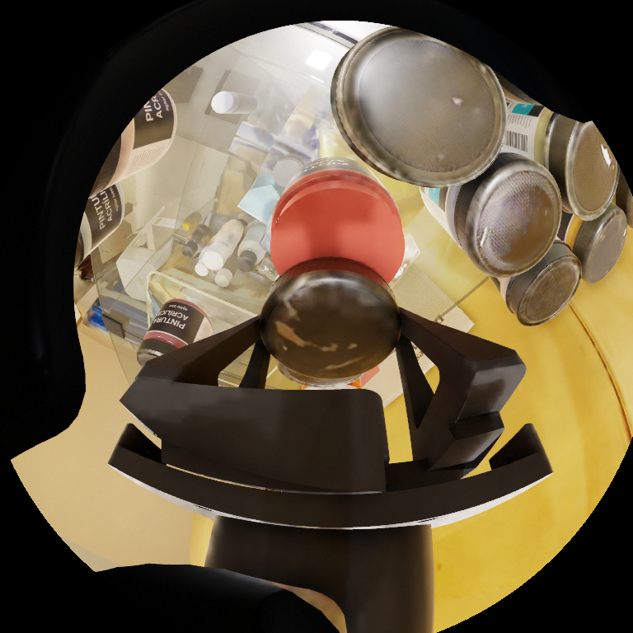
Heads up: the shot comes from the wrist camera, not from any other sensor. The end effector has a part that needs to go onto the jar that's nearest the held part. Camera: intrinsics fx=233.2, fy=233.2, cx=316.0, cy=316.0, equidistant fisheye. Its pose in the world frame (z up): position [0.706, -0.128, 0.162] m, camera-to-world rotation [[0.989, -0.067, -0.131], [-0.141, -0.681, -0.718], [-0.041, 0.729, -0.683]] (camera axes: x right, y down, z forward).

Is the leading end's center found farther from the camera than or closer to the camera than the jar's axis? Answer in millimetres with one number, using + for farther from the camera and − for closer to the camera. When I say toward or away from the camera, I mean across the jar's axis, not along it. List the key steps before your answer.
Leading end at (330,318), jar at (338,254)
Gap along the axis ≈ 8.1 mm
Pushed straight on, it lands at (330,307)
Its miss has a component of 53.2 px farther from the camera
Scale that way ≈ 1.59 px/mm
Offset = 53.2 / 1.59 = 33.5 mm
=> 33.5
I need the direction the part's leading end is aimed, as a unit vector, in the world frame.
[-0.01, -0.15, -0.99]
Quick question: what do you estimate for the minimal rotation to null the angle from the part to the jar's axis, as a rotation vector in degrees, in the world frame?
[9, -1, 0]
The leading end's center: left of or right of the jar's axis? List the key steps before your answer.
Leading end at (330,318), jar at (338,254)
Gap along the axis ≈ 8.1 mm
Pushed straight on, it lands at (330,307)
Its miss has a component of 8.8 px left
Scale that way ≈ 2.04 px/mm
Offset = 8.8 / 2.04 = 4.3 mm
=> Left
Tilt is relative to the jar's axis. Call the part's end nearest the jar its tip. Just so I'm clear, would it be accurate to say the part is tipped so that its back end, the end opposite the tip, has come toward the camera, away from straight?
Yes
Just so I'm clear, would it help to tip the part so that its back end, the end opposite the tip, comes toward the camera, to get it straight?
No
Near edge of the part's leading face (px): (328,256)
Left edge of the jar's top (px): (270,257)
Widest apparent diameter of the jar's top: 135 px
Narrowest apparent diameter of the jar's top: 115 px
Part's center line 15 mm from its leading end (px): (330,338)
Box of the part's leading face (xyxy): [264, 257, 396, 362]
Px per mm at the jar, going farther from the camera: 1.9
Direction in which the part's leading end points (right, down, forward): [0.05, -0.62, 0.78]
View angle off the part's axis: 39 degrees
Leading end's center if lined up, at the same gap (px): (338,264)
